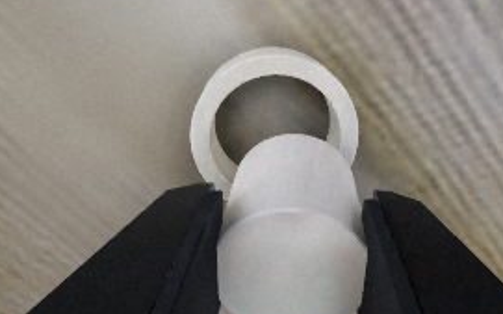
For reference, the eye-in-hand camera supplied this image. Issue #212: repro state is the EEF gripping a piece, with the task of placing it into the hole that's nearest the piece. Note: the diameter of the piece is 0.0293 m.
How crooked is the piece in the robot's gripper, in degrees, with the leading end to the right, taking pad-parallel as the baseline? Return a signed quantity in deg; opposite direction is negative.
0
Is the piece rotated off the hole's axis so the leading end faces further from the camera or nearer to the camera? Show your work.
Leading end at (294, 188)
30 mm back along its center line: (290, 275)
If it were straight, that would be at (312, 264)
The difference has a component of 6.5 px further from the camera
At about 4.56 px/mm, that's 6.5 / 4.56 = 1.4 mm
Its tail end leans asin(1.4 / 30) = 3° that way, so its leading end points nearer to the camera
So: nearer
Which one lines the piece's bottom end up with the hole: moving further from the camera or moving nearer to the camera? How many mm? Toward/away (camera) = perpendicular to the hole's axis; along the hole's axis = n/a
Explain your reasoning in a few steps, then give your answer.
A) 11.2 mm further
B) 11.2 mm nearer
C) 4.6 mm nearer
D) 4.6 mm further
Leading end at (294, 188), hole at (276, 141)
Gap along the axis ≈ 4.8 mm
Pushed straight in, it lands at (292, 179)
Its miss has a component of 40.9 px further from the camera
Scale that way ≈ 3.64 px/mm
Offset = 40.9 / 3.64 = 11.2 mm
So: B
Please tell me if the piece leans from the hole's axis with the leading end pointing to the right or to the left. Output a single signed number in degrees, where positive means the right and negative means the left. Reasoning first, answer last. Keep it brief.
Leading end at (294, 188)
30 mm back along its center line: (290, 275)
If it were straight, that would be at (312, 264)
The difference has a component of 23.5 px to the left
At about 5.64 px/mm, that's 23.5 / 5.64 = 4.2 mm
Its tail end leans asin(4.2 / 30) = 8° that way, so its leading end points to the right
So: 8
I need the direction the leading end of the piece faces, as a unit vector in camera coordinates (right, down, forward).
[0.03, -0.45, 0.89]
